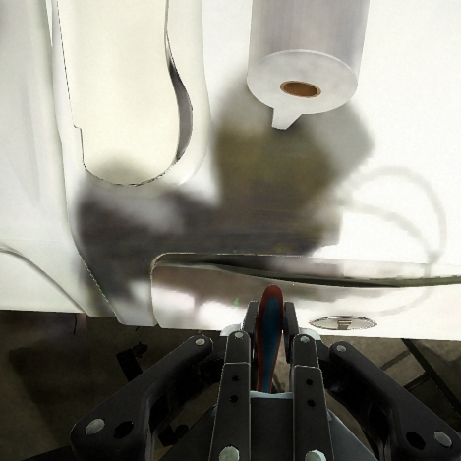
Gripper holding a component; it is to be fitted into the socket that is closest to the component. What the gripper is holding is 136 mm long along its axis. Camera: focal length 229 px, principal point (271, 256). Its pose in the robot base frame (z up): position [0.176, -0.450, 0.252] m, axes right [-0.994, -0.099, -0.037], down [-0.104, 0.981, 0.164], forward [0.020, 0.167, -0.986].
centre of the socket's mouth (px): (300, 89)
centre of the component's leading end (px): (273, 284)
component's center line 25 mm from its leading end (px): (270, 318)
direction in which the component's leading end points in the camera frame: [0.10, -0.99, 0.09]
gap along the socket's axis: 138 mm
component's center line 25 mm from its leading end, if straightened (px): (270, 316)
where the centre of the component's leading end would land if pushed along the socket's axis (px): (295, 79)
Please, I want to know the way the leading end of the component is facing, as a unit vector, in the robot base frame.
[0.01, -0.97, -0.26]
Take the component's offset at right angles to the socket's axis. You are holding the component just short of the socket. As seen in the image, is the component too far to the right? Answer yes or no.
No
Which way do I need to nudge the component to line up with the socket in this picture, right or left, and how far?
Right, 4 mm
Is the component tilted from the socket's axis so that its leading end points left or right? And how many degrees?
1° left
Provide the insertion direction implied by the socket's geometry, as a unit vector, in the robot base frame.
[0.00, -1.00, 0.00]
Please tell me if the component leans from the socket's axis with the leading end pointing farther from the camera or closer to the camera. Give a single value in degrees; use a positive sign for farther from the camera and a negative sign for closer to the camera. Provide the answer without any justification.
15
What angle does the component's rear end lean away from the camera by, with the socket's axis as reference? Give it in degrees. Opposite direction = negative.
-15
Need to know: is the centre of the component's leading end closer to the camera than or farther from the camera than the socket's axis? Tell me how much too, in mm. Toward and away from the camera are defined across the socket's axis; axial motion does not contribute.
12 mm closer
